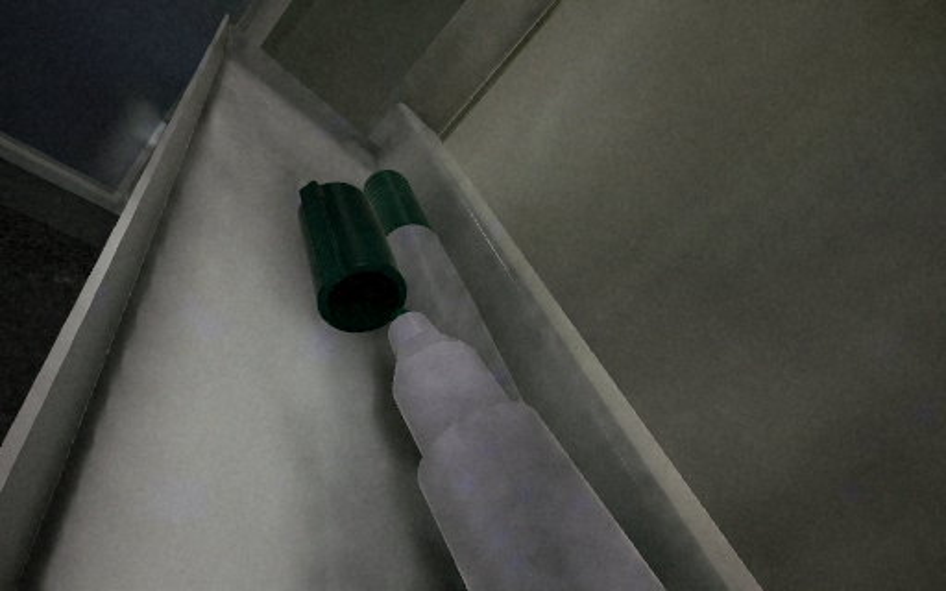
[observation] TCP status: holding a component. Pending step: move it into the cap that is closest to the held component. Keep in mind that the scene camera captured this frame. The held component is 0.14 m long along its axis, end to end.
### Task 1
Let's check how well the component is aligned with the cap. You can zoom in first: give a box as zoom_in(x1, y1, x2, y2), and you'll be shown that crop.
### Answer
zoom_in(110, 100, 520, 510)
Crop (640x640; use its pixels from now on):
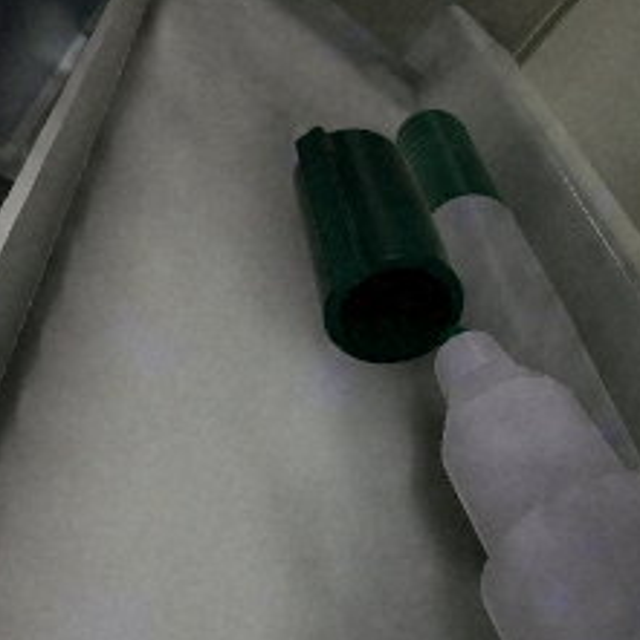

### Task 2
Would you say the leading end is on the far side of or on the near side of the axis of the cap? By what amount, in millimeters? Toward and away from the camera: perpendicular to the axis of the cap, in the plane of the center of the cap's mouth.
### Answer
5.9 mm to the near side

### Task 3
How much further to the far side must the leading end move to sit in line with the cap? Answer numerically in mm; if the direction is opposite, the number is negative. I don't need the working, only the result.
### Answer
5.9

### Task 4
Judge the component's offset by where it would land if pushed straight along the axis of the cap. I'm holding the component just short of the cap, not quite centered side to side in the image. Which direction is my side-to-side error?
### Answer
Rightward.

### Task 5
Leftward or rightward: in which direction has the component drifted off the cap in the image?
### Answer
Rightward

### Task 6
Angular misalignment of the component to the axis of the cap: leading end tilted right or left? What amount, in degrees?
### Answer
6° left
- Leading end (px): (452, 333)
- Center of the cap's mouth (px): (397, 313)
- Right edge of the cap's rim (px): (451, 294)
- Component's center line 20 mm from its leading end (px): (528, 462)
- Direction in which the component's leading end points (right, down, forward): [-0.45, -0.56, 0.70]
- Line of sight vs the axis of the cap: 41°
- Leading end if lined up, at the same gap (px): (421, 385)
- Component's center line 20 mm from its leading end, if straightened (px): (507, 474)
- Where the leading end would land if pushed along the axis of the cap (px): (424, 264)
